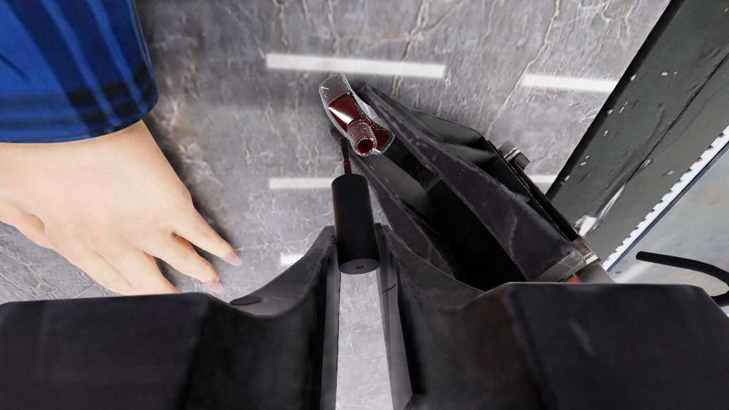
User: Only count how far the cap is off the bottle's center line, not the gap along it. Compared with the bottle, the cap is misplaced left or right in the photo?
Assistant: Left

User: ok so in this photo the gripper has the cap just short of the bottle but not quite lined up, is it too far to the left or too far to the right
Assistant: too far to the left

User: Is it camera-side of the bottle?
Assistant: Yes.

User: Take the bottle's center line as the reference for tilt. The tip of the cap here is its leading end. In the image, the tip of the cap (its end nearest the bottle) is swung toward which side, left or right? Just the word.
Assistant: right

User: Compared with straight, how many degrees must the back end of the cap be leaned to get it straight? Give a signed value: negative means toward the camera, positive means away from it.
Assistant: -14°

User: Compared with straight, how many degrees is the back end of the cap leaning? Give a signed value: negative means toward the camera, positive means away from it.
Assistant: +14°
